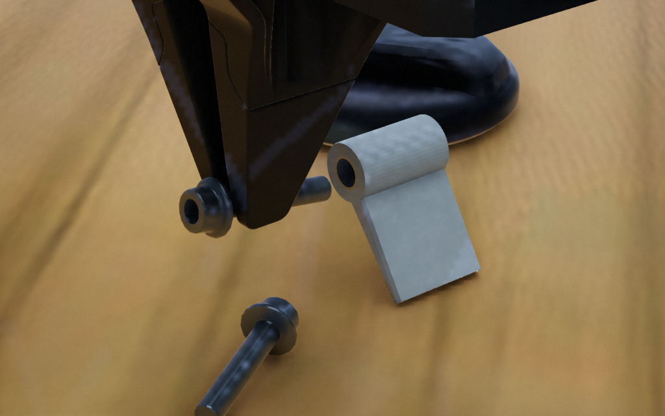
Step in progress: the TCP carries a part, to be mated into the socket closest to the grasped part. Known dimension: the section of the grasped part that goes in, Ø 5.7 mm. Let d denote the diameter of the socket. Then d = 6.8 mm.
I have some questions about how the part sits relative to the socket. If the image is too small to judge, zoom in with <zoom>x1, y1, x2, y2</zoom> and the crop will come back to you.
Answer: <zoom>290, 110, 390, 210</zoom>
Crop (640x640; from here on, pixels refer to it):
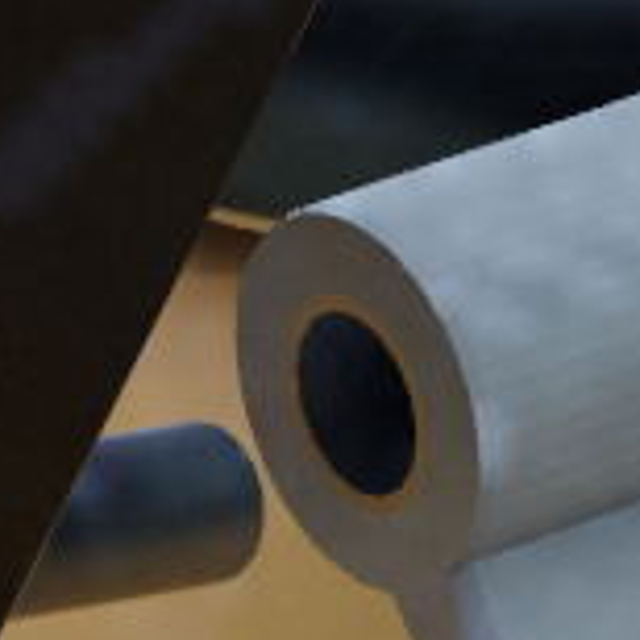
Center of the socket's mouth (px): (356, 403)
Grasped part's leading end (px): (217, 500)
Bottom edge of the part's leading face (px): (237, 581)
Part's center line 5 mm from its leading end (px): (106, 520)
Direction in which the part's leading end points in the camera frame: [0.77, -0.14, 0.63]
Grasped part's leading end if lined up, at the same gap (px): (175, 467)
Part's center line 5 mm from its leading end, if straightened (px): (103, 541)
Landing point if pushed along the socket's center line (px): (398, 436)
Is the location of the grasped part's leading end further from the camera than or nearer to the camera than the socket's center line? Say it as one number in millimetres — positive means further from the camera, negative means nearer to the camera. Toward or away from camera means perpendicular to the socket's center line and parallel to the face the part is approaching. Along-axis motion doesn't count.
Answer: -2
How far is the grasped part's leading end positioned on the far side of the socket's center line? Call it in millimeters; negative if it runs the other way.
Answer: -2
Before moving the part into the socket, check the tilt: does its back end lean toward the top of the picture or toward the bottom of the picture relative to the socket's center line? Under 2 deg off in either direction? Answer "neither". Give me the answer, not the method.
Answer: Up
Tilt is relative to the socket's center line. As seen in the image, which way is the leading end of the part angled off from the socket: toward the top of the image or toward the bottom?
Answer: bottom
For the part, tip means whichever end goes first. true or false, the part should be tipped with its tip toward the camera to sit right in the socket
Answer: true
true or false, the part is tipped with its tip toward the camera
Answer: false
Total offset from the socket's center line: 2 mm
